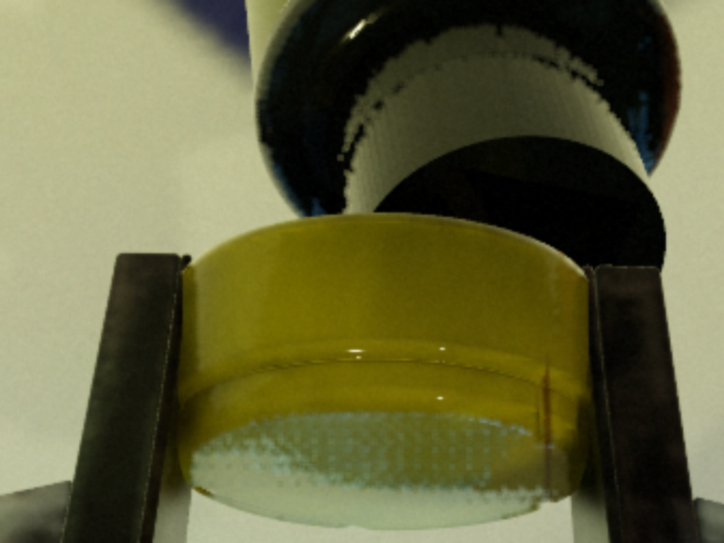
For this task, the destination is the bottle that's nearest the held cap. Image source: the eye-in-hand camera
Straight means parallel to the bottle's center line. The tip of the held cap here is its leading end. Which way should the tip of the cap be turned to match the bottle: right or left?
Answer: Left
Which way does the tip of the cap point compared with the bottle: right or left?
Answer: Right
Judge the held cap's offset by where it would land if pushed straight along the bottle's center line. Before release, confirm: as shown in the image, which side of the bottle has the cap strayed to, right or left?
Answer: Left
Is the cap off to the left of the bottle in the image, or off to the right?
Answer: It's off to the left.
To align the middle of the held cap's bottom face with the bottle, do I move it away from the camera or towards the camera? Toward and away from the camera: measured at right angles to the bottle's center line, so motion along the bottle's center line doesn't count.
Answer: away
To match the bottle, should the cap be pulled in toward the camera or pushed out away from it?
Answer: Pushed out
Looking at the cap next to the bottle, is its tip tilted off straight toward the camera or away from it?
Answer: Its tip is tilted off toward the camera.
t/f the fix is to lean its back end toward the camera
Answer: true
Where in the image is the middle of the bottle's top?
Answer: [509, 262]
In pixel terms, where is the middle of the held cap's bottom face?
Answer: [383, 301]
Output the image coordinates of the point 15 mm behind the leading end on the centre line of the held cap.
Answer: [382, 453]
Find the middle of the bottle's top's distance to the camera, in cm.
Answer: 18.6 cm
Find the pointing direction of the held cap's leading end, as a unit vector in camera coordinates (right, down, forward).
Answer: [0.02, -0.87, 0.49]
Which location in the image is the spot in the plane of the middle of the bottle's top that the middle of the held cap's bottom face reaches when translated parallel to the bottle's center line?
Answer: [371, 233]
